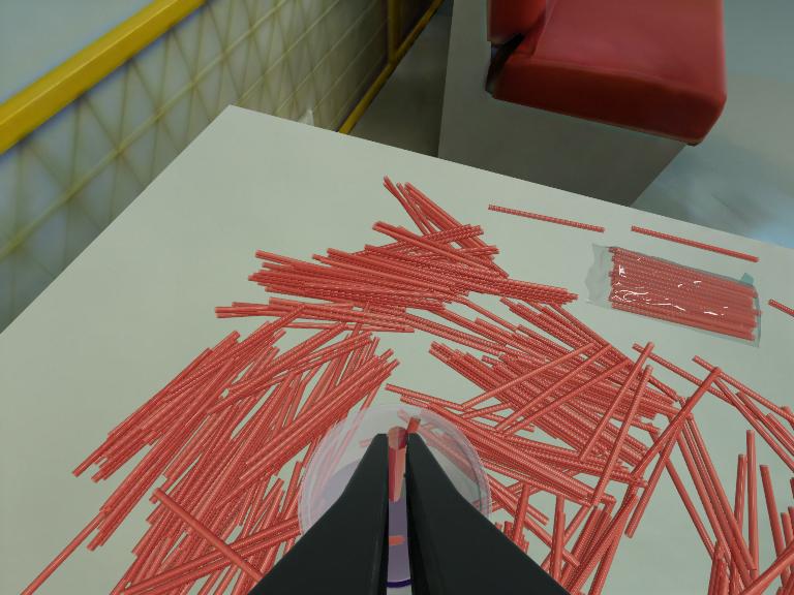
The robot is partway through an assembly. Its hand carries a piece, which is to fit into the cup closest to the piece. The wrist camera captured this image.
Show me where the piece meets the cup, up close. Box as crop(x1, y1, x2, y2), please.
crop(220, 265, 550, 595)
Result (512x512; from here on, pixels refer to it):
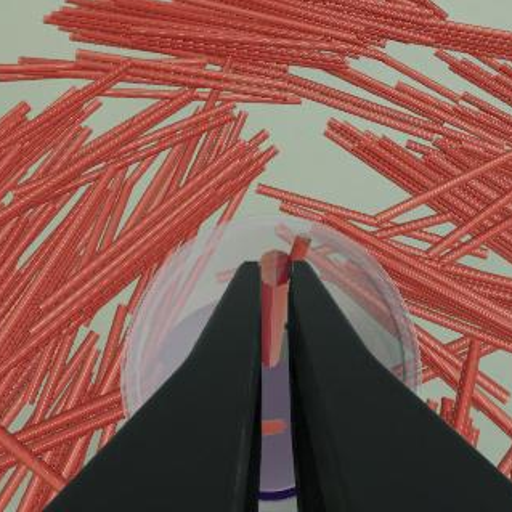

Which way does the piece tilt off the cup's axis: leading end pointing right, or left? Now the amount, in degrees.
0°

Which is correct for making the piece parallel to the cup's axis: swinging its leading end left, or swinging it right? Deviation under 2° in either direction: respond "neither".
neither

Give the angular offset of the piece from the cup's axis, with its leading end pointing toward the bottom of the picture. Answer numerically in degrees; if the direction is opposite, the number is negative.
-3

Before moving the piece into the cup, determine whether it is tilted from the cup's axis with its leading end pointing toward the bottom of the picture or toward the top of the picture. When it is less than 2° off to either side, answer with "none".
up
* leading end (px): (270, 357)
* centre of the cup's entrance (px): (271, 357)
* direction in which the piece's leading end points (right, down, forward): [-0.01, 0.50, 0.87]
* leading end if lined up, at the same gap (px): (271, 357)
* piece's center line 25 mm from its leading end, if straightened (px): (270, 342)
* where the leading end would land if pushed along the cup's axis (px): (270, 358)
